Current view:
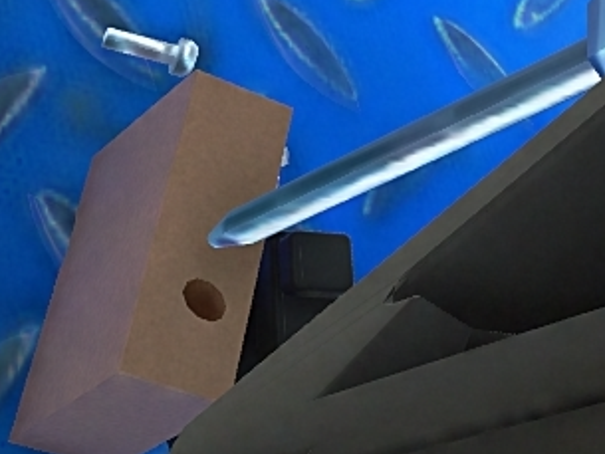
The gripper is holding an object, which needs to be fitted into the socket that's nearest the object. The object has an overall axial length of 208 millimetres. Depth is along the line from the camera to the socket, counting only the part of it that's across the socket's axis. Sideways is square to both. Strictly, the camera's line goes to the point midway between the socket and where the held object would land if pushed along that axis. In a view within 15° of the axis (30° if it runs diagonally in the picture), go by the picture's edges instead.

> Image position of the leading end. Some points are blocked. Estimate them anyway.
(213,240)
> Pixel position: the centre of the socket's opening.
(204,299)
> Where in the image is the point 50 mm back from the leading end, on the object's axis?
(409,158)
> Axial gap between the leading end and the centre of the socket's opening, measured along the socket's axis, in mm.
8.7 mm
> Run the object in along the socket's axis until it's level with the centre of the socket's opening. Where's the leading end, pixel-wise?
(186,259)
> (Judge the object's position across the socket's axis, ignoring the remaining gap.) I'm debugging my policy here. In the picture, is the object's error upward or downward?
Upward
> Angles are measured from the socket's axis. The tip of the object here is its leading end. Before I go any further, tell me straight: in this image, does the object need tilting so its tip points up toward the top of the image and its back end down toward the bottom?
No
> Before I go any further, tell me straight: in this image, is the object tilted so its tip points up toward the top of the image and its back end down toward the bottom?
Yes
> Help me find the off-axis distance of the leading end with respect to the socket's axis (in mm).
6.6 mm
